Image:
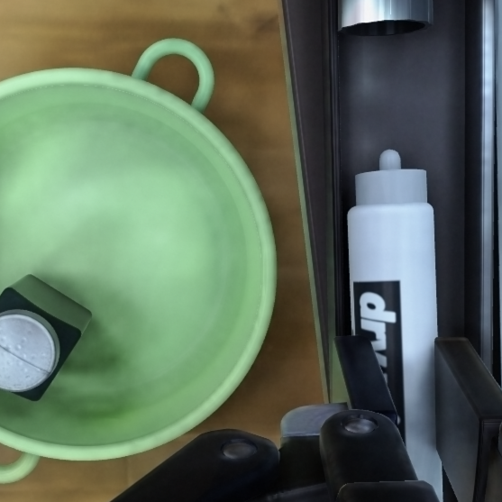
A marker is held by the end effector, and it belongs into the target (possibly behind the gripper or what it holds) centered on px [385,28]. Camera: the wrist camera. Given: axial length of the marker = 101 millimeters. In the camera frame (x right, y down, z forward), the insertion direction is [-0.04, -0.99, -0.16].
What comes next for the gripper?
Swing the marker's rear end 6.2° to the far side, pivoting on its leading end. Move the marker 0.7 mm left and 1.5 mm to the near side. Then slide it straight in.
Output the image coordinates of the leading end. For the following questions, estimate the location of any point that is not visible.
(389, 149)
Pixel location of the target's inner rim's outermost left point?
(345, 31)
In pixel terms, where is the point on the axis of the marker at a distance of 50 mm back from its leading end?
(397, 390)
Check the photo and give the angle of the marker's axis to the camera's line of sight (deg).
82.3°
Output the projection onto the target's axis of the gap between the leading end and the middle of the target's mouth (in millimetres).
23.7 mm
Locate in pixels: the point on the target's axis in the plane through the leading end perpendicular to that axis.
(385, 149)
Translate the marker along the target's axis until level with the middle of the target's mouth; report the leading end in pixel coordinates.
(388, 29)
